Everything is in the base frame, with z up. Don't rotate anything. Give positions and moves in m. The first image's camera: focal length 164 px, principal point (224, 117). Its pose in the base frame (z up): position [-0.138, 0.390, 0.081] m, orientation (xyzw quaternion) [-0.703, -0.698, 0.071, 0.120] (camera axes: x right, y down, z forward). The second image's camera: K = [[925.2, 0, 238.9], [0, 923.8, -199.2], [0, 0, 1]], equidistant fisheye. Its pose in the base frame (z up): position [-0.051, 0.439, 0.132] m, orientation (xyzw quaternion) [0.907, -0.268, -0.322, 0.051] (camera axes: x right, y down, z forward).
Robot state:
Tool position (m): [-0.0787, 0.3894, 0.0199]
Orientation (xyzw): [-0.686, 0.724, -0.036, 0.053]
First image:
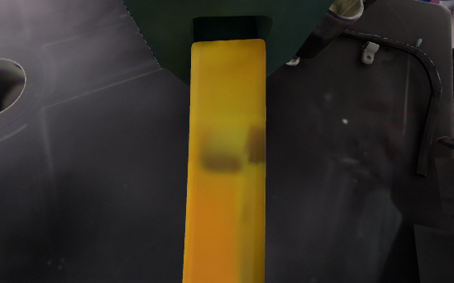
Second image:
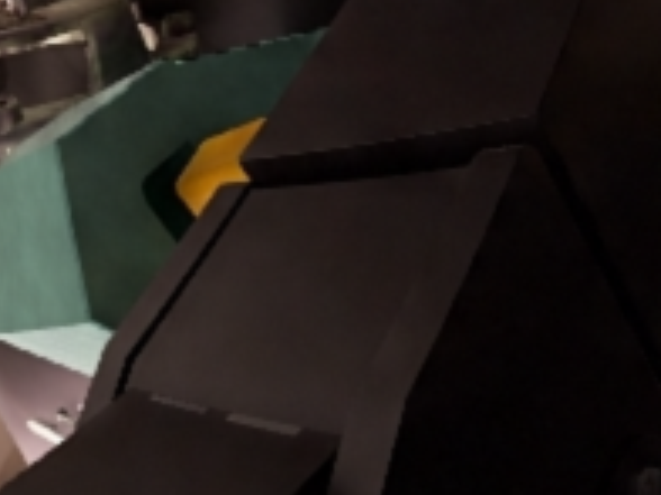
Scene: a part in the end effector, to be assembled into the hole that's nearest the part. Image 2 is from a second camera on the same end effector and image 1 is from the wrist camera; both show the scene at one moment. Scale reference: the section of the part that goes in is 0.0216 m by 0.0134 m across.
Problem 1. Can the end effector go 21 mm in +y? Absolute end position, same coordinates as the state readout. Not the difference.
[-0.0787, 0.4104, 0.0199]
